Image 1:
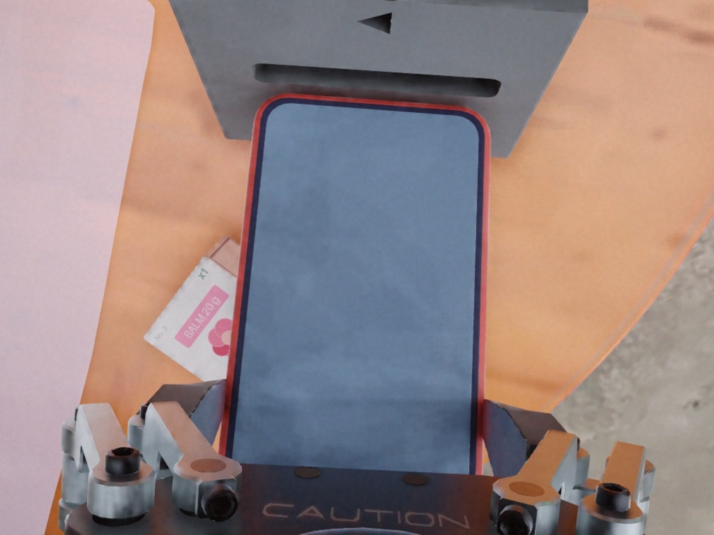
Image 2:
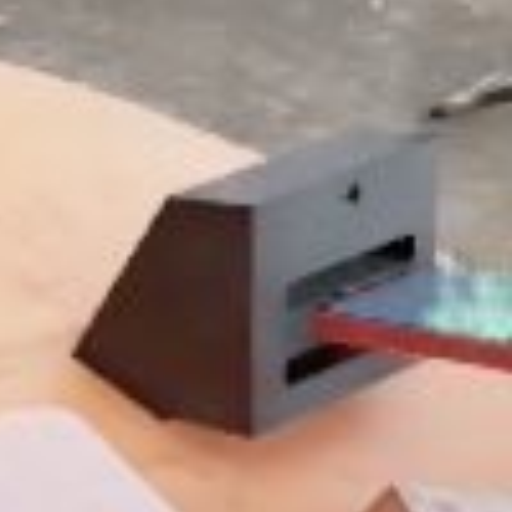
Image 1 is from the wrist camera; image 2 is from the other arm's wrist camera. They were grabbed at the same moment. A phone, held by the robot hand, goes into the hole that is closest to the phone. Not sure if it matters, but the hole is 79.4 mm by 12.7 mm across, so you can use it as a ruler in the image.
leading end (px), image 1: [374, 104]
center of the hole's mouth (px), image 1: [375, 80]
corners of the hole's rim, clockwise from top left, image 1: [250, 62], [503, 79], [495, 97], [255, 81]
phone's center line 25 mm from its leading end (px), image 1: [369, 174]
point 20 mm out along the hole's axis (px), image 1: [371, 138]
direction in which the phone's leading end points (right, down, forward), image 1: [0.07, -0.97, 0.24]
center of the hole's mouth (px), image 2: [351, 271]
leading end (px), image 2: [359, 298]
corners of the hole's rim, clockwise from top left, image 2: [286, 284], [415, 231], [414, 259], [285, 313]
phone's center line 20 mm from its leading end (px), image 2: [420, 307]
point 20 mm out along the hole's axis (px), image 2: [412, 280]
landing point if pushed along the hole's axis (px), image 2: [350, 296]
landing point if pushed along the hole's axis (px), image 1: [374, 96]
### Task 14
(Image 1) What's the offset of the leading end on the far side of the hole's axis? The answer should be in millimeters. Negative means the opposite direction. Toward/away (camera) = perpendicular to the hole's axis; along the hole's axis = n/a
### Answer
11
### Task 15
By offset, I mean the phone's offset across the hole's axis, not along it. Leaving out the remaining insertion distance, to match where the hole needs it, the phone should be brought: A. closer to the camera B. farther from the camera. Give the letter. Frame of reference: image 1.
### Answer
A
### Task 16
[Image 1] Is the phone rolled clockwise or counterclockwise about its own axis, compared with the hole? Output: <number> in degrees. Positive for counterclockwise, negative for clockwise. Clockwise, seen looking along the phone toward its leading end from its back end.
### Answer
-1.5
